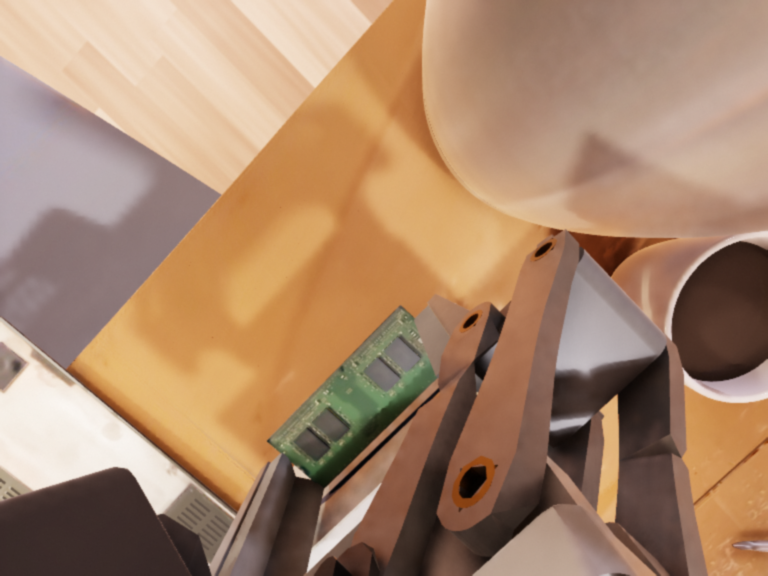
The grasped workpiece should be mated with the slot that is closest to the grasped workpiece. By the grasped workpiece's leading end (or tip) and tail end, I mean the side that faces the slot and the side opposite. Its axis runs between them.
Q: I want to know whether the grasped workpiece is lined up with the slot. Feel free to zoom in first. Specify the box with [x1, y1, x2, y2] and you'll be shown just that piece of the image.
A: [300, 316, 560, 576]
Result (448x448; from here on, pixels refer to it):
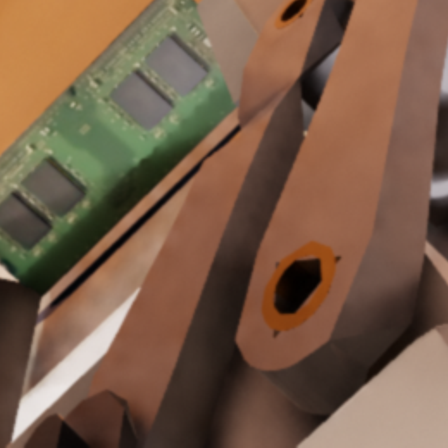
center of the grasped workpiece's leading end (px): [153, 188]
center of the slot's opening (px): [165, 199]
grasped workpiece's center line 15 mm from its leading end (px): [102, 142]
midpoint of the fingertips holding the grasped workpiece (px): [117, 136]
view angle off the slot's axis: 68°
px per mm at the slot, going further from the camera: 1.7
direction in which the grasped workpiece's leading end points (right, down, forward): [0.72, 0.69, 0.12]
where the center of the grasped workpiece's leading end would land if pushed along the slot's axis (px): [168, 202]
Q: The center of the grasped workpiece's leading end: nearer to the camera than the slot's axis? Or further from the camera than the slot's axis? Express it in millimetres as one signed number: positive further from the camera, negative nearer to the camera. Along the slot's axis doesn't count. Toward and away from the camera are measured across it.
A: -2.4
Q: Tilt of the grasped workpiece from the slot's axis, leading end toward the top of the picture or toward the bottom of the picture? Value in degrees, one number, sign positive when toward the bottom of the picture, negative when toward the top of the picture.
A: -1
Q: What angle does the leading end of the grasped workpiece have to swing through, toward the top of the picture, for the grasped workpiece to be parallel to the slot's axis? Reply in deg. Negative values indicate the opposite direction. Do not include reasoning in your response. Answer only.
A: -1
